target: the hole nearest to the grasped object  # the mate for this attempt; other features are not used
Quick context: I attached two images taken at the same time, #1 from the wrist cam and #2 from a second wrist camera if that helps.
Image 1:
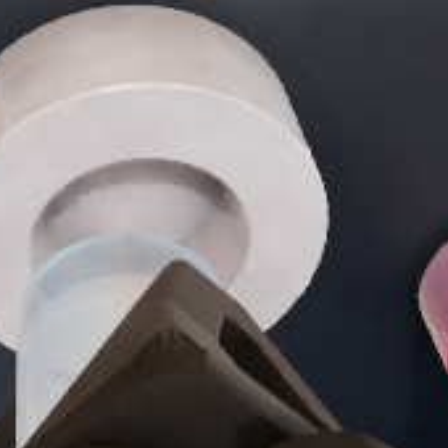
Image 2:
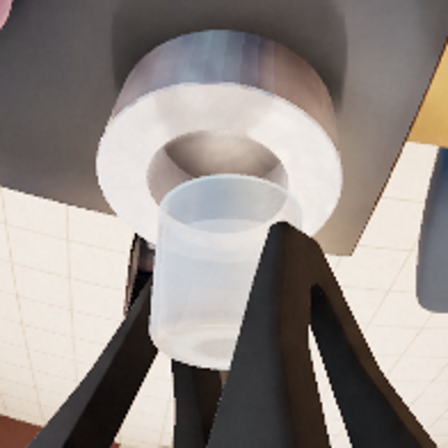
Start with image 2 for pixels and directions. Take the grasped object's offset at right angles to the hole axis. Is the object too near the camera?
Yes
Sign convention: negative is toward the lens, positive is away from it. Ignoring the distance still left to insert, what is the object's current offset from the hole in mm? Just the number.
-3.8
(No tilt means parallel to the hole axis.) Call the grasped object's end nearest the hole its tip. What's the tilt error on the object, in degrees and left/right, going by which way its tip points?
4° left
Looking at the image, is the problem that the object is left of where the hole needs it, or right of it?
It's right of it.
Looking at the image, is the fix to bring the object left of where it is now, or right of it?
The fix is to bring it left.
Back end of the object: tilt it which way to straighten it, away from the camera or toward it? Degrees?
Toward the camera, 10°
